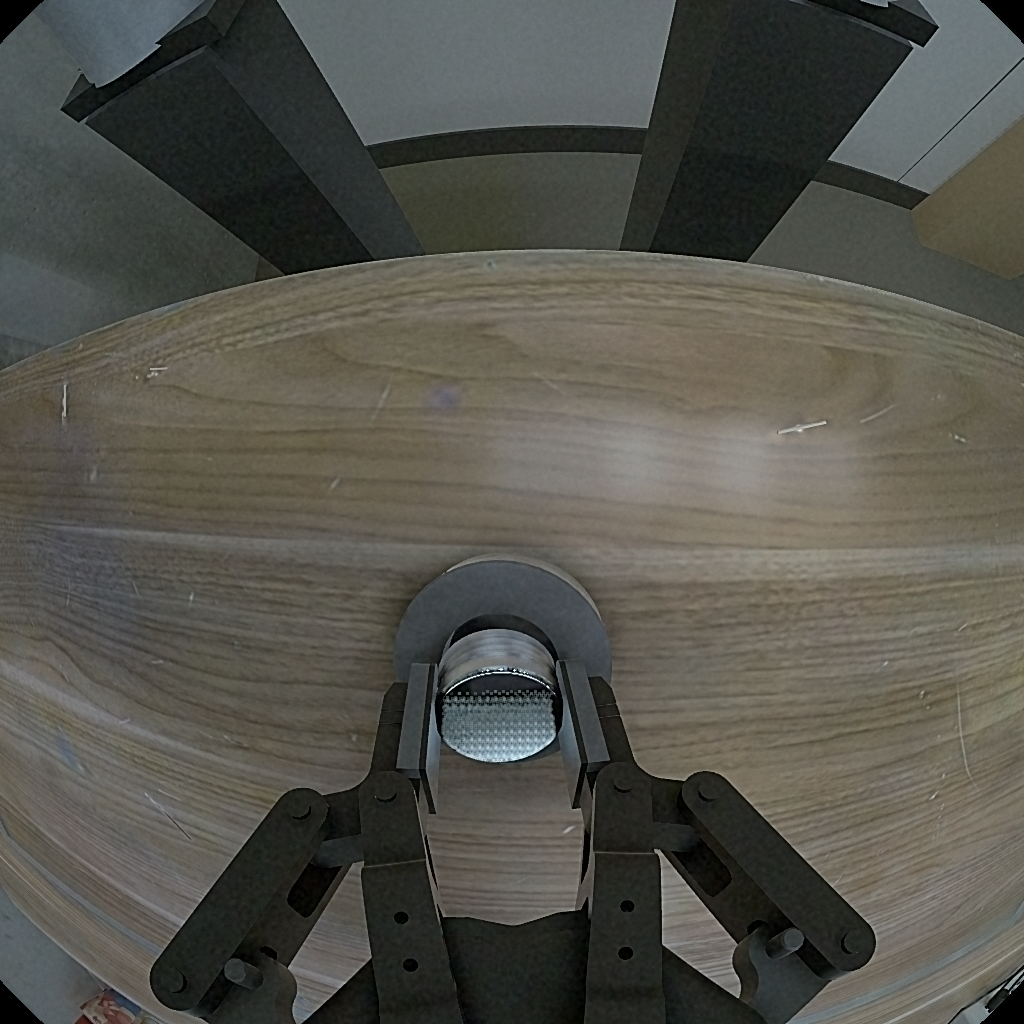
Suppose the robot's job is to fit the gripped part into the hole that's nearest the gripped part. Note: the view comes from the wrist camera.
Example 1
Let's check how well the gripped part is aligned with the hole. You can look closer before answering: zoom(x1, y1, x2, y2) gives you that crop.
zoom(410, 540, 630, 760)
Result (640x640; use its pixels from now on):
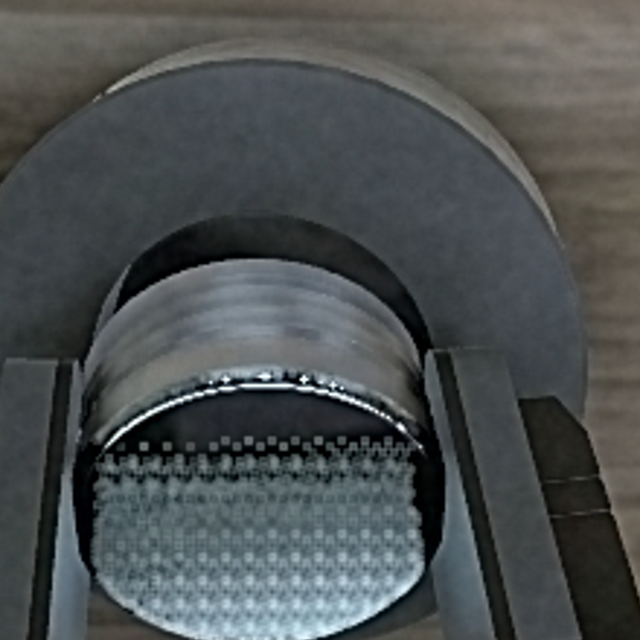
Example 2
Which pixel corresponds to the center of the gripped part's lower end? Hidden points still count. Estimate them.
(253, 403)
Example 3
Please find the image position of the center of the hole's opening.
(261, 379)
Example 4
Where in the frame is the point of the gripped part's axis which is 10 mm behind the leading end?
(256, 465)
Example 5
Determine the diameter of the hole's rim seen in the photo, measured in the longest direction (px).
348
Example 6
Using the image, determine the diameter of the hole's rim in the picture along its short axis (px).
316
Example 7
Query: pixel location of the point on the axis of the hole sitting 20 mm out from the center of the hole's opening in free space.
(237, 455)
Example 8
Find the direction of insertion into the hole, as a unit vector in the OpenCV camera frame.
[0.09, -0.03, 1.00]
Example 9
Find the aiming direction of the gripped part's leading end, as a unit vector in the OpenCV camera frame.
[-0.06, -0.31, 0.95]
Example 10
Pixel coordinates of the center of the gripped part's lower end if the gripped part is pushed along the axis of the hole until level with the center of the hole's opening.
(259, 382)
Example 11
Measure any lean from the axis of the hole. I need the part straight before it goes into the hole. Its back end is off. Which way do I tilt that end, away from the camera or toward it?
Toward the camera.
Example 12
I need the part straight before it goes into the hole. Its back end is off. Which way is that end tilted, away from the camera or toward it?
Away from the camera.
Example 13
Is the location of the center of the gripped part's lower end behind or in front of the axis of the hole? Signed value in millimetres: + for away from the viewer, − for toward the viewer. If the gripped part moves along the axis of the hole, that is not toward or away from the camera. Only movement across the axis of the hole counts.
0.3
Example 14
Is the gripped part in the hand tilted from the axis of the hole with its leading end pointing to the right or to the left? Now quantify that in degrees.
12.7° left
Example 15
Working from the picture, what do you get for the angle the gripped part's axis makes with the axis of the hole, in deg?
18.1
